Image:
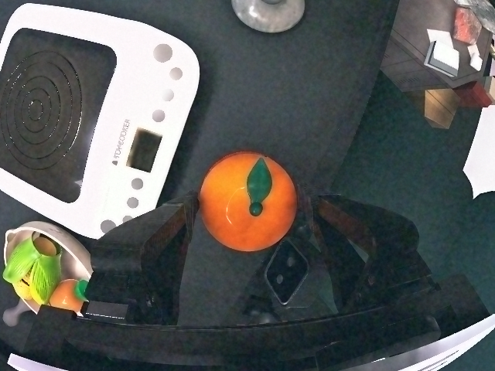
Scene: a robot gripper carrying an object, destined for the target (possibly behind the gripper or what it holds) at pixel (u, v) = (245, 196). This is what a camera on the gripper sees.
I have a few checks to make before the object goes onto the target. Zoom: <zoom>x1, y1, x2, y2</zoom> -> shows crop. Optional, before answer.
<zoom>160, 120, 300, 260</zoom>
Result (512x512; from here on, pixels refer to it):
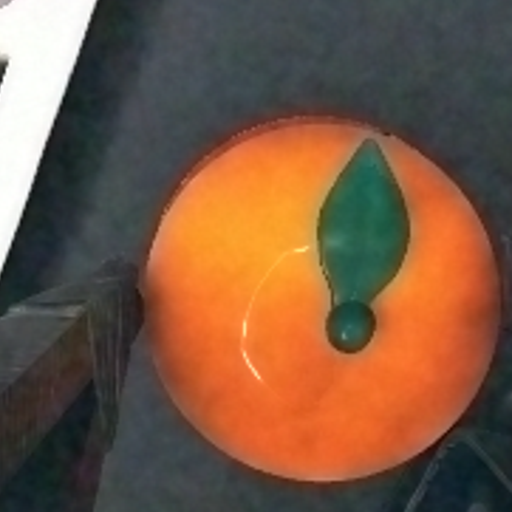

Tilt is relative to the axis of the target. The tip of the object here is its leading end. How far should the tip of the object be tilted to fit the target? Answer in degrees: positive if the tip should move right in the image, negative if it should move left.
+3°

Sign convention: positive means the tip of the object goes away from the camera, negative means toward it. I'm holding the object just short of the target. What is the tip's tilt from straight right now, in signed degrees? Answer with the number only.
8

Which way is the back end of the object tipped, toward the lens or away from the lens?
Toward the lens

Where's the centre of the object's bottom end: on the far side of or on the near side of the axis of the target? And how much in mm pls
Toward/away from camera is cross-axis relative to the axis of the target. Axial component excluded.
near side, 0.4 mm

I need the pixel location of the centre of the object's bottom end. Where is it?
(321, 301)

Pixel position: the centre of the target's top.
(314, 279)

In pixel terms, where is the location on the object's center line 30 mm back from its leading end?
(344, 337)

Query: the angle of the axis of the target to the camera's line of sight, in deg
18 degrees

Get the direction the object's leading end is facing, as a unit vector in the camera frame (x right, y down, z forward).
[-0.10, -0.10, 0.99]

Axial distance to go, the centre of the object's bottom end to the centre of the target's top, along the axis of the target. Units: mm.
14.4 mm

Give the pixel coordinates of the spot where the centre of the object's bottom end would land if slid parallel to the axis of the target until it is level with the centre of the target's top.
(313, 277)
